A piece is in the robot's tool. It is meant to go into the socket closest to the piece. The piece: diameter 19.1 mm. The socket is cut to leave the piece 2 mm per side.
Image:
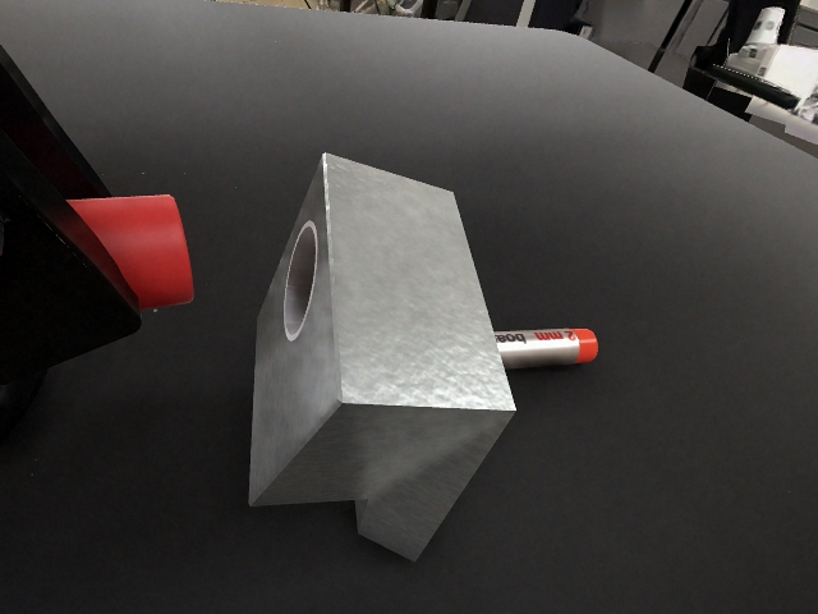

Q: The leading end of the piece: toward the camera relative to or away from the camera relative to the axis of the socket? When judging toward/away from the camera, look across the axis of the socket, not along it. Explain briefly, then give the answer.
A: Leading end at [182, 249], socket at [299, 280]
Gap along the axis ≈ 22.5 mm
Pushed straight in, it lands at [305, 271]
Its miss has a component of 5.3 px toward the camera
Scale that way ≈ 1.11 px/mm
Offset = 5.3 / 1.11 = 4.8 mm
Answer: Toward

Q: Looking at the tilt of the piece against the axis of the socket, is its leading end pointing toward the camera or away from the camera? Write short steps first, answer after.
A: If it were straight, the piece would be seen about 91° from end-on
It's seen about 85° from end-on
Its rear end leans 91 - 85 = 6° toward the camera, so its leading end points away from the camera
Answer: Away

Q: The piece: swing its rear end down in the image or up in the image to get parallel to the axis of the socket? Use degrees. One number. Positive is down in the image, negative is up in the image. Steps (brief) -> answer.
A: Leading end at [182, 249]
10 mm back along its center line: [116, 256]
If it were straight, that would be at [116, 237]
The difference has a component of 18.5 px down in the image
At about 5.95 px/mm, that's 18.5 / 5.95 = 3.1 mm
Its rear end leans asin(3.1 / 10) = 18° that way, so its leading end points up in the image
Answer: -18
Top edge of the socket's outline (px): [308, 226]
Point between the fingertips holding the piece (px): [72, 288]
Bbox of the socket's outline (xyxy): [285, 226, 315, 334]
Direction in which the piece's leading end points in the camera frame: [0.84, -0.18, 0.51]
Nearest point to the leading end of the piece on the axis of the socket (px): [180, 260]
